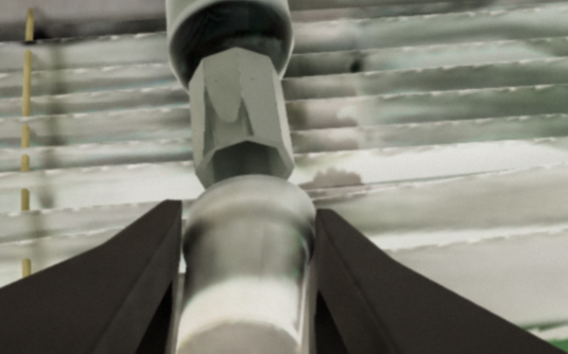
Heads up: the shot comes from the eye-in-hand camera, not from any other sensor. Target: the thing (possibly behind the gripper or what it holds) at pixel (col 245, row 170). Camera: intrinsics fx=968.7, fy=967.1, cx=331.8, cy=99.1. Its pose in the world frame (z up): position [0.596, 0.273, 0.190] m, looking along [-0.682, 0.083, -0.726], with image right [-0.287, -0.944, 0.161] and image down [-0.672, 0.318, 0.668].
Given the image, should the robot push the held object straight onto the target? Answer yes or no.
No. Swing the held object's back end 9 deg right and 6 deg to the far side, pivoting on its leading end. Shift the held object 2.6 mm to the near side. Then guide it straight on.

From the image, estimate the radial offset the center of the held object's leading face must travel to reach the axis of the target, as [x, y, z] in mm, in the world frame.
[2.5, -0.7, 0.0]

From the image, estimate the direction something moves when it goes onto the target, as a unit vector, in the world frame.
[0.00, 0.00, -1.00]

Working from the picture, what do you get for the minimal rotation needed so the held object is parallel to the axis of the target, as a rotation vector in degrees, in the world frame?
[7, -8, 0]

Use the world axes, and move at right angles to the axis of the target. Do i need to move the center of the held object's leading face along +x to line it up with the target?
Yes

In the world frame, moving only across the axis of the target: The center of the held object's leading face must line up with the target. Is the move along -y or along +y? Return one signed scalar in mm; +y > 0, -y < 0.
-0.7

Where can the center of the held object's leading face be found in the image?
(251, 217)

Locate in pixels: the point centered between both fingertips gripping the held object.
(247, 237)

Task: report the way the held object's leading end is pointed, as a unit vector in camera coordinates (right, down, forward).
[0.00, -0.60, 0.80]

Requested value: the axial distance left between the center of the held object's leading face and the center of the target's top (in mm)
8.7 mm

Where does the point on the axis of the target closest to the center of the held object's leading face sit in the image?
(250, 207)

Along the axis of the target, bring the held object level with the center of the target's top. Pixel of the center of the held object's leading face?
(246, 180)
